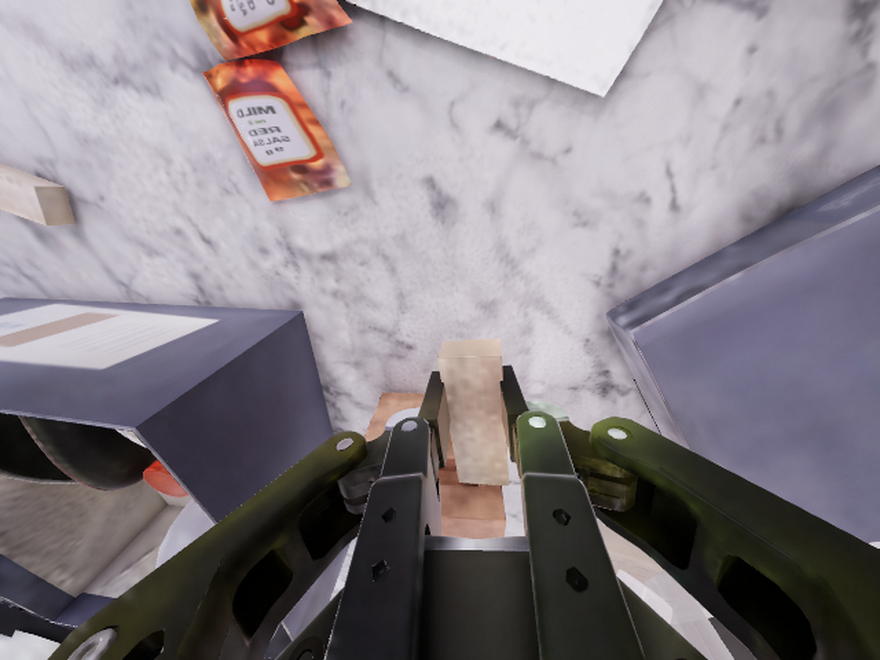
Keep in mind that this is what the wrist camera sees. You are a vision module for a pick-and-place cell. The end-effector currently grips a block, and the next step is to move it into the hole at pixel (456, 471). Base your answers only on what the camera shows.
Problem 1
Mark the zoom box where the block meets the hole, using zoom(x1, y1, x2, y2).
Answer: zoom(340, 280, 700, 640)
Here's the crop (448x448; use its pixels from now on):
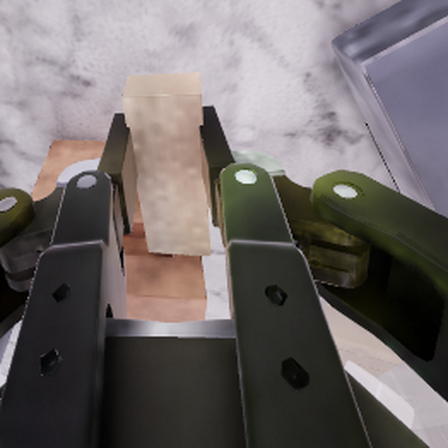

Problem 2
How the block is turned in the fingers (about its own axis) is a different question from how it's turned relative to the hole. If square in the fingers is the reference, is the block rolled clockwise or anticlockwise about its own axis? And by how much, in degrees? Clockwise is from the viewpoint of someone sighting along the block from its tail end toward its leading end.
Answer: clockwise, 5 degrees

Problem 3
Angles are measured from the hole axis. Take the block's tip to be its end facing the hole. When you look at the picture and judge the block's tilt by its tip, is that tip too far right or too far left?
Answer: The tip is too far right.

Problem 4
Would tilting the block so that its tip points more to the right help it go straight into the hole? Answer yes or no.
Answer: no

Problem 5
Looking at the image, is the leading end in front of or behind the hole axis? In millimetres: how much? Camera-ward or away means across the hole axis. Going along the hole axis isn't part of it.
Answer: in front, 14 mm

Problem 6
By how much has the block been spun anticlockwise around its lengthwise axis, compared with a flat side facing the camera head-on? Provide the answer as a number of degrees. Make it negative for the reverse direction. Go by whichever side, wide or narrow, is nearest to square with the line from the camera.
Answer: -7

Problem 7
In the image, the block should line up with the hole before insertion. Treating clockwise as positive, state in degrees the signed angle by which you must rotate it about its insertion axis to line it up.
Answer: -5°

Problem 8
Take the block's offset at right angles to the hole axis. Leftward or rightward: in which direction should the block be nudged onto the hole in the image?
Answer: Leftward
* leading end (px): (179, 238)
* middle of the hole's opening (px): (144, 238)
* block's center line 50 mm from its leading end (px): (168, 144)
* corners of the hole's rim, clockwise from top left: (118, 221), (172, 223), (174, 257), (114, 254)
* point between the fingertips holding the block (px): (166, 133)
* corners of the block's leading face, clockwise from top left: (151, 222), (209, 224), (211, 257), (148, 252)
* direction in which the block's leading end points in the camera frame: [0.15, 0.90, 0.41]
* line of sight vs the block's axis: 37 degrees
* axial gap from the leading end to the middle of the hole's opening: 23 mm
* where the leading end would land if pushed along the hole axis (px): (177, 270)
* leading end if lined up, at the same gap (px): (144, 207)
